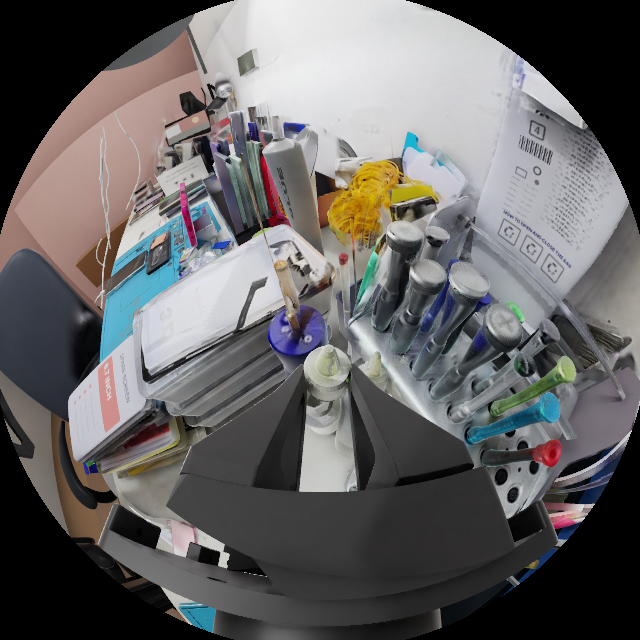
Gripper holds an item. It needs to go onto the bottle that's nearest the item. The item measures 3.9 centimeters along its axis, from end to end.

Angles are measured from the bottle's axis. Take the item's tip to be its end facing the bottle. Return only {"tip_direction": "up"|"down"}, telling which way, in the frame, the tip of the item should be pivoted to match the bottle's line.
{"tip_direction": "up"}

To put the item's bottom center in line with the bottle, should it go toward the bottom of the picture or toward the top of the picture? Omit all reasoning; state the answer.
Down

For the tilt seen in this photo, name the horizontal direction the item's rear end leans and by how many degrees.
Right, 6.0°

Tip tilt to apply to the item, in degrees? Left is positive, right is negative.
-6.0°

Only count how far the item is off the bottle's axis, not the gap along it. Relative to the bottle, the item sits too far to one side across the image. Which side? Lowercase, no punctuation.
right
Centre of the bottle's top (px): (313, 396)
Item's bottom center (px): (326, 382)
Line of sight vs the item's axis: 19.9°
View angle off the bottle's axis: 15.7°
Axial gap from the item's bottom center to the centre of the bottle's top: 25.3 mm
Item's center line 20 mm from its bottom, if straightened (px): (322, 369)
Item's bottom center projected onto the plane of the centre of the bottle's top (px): (330, 393)
